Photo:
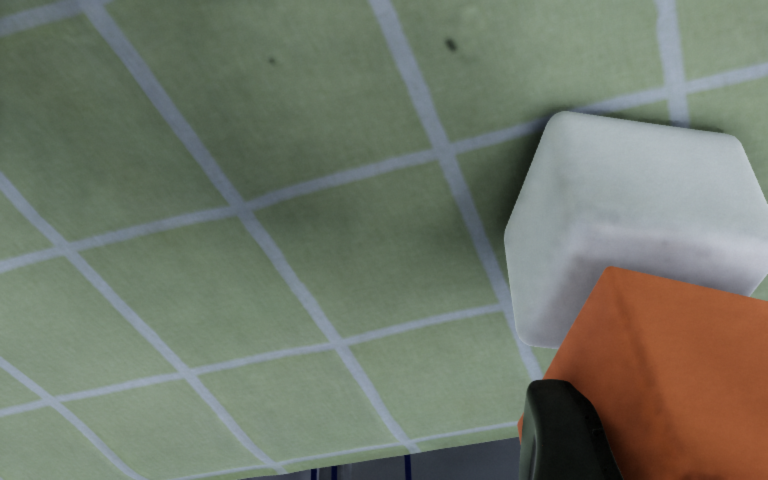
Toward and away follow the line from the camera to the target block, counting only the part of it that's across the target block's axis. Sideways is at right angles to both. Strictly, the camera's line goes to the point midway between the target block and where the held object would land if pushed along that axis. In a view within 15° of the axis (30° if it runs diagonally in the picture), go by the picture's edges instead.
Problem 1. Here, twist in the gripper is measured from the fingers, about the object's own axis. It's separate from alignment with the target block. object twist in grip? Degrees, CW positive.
+16°
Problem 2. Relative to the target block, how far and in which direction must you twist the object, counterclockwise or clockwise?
Twist it 6° counterclockwise.
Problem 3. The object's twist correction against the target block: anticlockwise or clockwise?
The twist correction is anticlockwise.
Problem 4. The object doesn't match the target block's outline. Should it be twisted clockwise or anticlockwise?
anticlockwise
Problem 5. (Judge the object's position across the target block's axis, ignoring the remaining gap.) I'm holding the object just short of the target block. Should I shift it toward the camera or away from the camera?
I should shift it toward the camera.
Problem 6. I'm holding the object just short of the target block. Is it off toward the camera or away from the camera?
It's off away from the camera.
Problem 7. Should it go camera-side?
Yes.
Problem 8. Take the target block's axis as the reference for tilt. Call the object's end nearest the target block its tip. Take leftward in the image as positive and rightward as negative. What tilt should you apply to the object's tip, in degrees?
-5°
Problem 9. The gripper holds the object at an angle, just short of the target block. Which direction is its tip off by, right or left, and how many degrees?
Left, 5 degrees
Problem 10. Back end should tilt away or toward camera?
away
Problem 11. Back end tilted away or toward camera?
toward
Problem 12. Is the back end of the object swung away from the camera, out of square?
No
